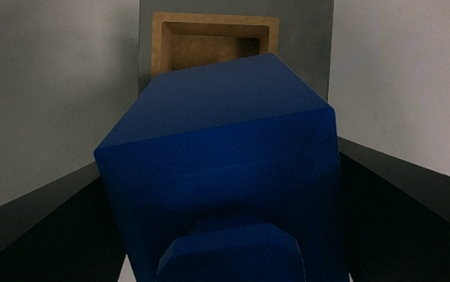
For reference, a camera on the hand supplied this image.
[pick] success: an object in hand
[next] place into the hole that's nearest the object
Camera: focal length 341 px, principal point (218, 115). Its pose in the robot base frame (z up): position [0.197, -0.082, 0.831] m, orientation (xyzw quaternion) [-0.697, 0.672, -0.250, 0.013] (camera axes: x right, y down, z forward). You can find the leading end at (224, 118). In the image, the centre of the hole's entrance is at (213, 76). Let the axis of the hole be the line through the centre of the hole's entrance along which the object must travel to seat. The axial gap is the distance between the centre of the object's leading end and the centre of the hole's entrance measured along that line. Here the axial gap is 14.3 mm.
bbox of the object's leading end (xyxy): [155, 51, 288, 177]
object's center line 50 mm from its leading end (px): (228, 181)
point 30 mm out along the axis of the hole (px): (212, 73)
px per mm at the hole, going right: 2.3
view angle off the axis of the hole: 3°
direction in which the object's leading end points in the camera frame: [0.00, -0.32, 0.95]
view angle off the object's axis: 19°
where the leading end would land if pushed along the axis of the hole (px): (224, 115)

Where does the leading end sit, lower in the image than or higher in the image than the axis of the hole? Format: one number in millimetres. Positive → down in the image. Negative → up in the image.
+17.1

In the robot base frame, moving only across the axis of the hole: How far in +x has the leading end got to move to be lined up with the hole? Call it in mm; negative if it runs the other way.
+15.5

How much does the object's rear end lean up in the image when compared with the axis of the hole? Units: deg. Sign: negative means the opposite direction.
-14

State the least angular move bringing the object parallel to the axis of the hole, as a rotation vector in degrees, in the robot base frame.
[0, 14, -5]

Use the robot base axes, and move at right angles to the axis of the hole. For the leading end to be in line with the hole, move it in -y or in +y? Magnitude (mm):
+y, 6.4 mm

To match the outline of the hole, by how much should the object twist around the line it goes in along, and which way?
Clockwise, 13°.

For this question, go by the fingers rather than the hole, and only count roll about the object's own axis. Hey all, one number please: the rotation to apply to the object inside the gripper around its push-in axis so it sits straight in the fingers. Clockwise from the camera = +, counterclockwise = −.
7°

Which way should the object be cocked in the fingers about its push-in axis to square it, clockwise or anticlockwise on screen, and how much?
clockwise, 7°

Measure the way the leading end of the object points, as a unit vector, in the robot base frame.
[0.64, -0.27, -0.72]

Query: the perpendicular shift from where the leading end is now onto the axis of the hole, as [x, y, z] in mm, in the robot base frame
[15.5, 6.4, 5.6]
